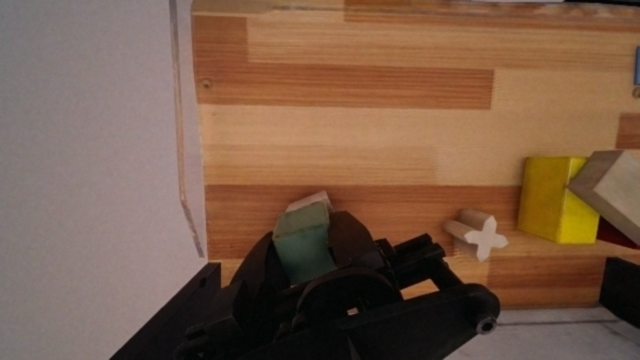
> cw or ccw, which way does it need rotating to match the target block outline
ccw
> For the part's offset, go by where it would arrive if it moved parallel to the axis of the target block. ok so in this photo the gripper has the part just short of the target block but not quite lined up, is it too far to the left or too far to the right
too far to the left
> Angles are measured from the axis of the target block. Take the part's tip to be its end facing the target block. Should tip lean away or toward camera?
away
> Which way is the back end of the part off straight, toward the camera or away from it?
Away from the camera, by 9°.
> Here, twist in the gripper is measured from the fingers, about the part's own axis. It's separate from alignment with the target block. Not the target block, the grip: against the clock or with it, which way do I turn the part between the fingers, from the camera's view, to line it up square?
against
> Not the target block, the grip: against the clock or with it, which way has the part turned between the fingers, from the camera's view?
with
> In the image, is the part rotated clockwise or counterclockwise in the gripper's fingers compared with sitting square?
clockwise
